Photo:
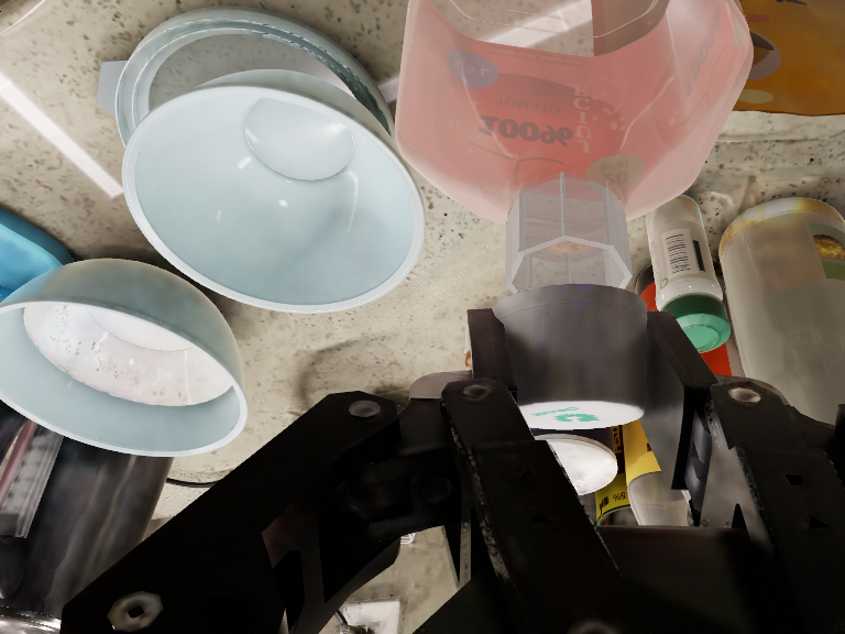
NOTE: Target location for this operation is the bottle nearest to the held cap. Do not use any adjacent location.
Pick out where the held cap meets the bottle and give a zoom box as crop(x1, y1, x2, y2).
crop(430, 150, 750, 470)
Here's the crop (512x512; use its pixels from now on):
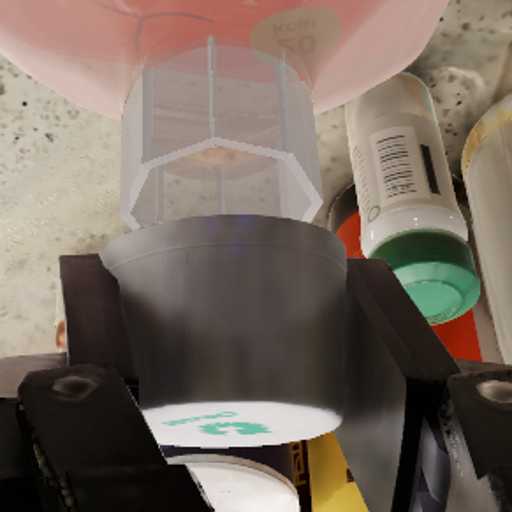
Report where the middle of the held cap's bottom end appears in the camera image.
[219, 256]
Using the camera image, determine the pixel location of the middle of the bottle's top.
[219, 208]
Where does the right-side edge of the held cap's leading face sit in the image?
[345, 251]
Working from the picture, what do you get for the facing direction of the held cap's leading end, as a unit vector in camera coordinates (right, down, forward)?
[0.02, -0.95, 0.32]
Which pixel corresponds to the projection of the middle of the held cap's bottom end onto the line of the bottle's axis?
[220, 245]
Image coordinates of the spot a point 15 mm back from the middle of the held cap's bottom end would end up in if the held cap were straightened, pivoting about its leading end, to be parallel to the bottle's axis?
[223, 347]
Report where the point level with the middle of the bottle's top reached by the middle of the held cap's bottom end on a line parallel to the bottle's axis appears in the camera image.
[218, 219]
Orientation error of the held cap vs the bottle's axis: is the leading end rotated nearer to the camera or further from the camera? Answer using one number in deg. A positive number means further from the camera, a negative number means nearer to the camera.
-21
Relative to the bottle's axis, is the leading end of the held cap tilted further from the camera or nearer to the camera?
nearer
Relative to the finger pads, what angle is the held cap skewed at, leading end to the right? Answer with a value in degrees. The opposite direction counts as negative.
0
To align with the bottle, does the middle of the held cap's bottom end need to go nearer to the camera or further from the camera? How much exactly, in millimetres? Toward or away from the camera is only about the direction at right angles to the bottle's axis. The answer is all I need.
nearer, 2.4 mm
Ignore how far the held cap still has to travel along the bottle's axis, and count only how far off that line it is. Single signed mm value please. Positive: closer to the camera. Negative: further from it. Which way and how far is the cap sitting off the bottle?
-2.4
